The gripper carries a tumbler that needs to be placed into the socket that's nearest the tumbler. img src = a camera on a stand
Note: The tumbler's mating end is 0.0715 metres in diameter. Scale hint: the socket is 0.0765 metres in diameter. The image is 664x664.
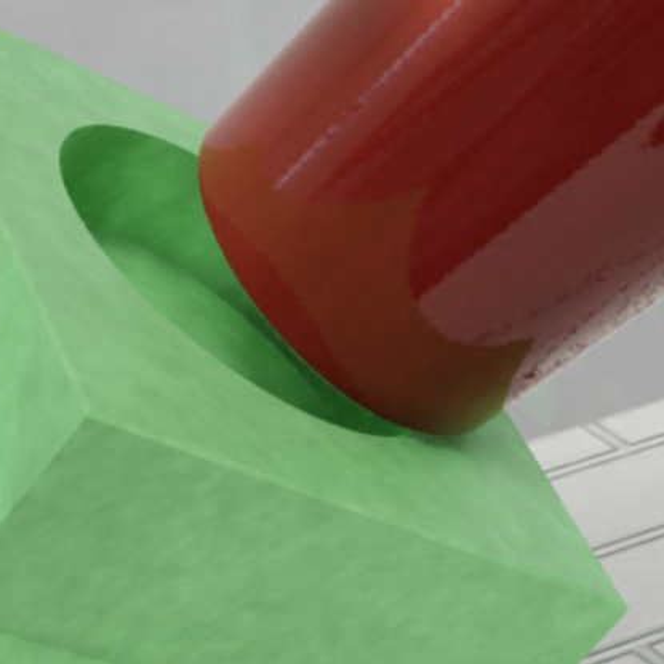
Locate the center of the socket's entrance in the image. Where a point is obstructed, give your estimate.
(249, 277)
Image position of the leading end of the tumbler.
(346, 275)
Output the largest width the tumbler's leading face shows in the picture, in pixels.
402
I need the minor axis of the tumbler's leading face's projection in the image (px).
179
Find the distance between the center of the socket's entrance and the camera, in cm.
47.8 cm
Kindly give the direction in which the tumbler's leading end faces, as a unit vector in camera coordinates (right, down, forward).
[-0.69, 0.57, 0.43]
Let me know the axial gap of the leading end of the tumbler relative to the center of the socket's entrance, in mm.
7.3
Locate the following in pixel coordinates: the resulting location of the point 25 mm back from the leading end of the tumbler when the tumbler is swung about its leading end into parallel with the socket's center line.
(436, 166)
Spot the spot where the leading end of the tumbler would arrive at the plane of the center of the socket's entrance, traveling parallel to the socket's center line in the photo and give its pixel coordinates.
(321, 306)
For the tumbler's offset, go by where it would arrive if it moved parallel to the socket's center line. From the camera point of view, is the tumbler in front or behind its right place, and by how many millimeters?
Behind, 10.8 mm
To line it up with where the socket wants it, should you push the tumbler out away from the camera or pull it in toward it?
Pull in
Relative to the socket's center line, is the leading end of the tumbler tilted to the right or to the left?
left
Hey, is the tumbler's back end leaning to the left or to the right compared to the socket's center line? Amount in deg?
8 deg right
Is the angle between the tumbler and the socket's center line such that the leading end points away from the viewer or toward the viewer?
away
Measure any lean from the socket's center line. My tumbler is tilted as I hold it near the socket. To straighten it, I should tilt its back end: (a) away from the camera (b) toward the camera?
a
